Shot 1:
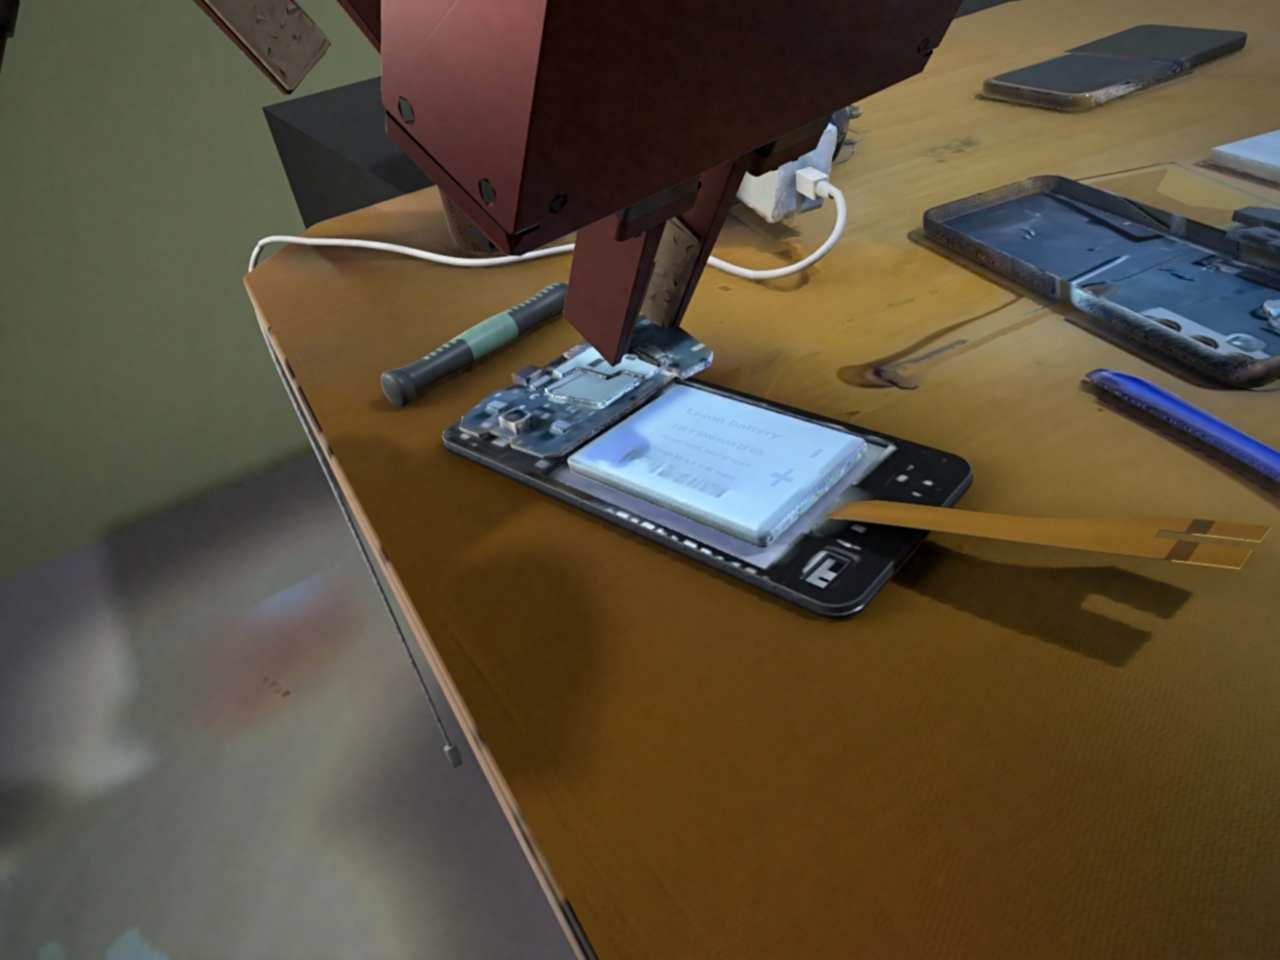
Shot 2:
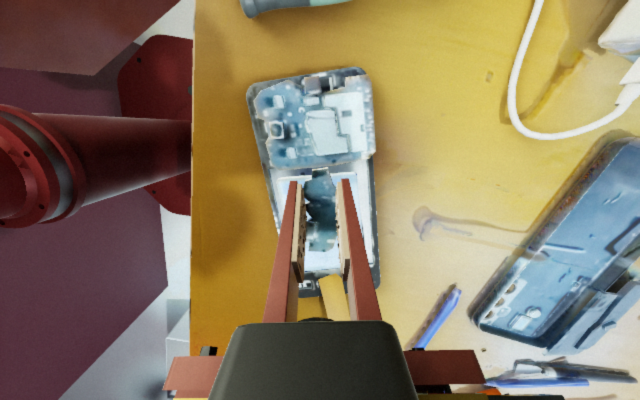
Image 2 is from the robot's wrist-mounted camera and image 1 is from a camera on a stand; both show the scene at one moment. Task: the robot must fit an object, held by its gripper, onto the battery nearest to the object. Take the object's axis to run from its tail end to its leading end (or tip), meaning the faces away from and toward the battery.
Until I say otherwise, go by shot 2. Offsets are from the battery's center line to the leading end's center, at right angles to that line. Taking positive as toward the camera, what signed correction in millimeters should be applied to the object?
-22.8 mm
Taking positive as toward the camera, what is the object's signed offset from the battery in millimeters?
+22.8 mm
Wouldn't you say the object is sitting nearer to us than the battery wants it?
Yes
